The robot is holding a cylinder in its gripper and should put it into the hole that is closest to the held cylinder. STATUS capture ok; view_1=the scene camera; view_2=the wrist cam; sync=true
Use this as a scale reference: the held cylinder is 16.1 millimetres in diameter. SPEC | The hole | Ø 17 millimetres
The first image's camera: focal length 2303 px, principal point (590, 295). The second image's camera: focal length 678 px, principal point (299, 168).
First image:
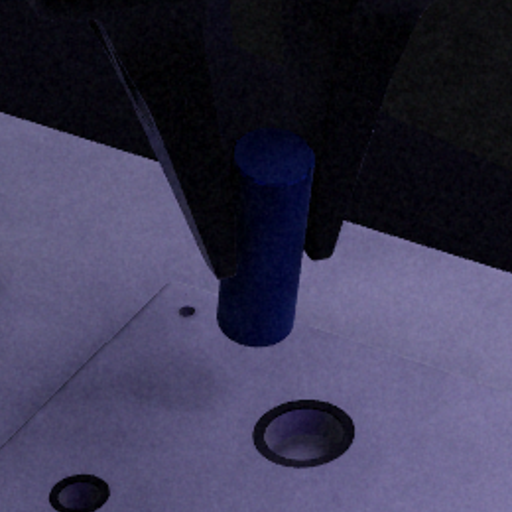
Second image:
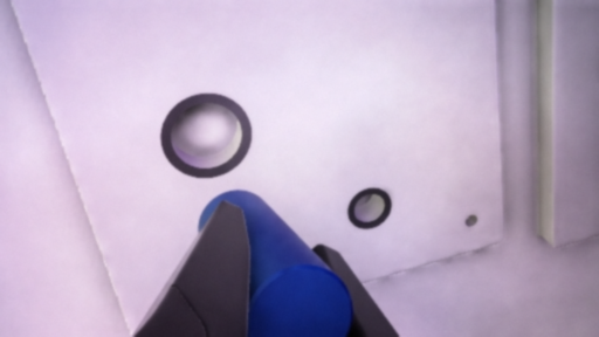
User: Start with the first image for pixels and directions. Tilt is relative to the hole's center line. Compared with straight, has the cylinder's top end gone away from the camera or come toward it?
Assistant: Toward
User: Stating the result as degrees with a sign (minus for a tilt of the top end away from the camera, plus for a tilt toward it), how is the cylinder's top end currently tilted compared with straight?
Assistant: +11°
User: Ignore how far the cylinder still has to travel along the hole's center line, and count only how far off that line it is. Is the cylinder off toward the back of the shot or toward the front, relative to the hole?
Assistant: Toward the back
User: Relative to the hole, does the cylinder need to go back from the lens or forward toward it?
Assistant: Forward toward the lens, 5.0 mm.
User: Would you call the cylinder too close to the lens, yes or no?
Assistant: No
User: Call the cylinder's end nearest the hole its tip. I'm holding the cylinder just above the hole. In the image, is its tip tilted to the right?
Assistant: No
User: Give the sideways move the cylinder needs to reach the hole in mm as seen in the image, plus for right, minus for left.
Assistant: +8.4 mm
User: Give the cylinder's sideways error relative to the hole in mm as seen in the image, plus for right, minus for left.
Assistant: -8.4 mm
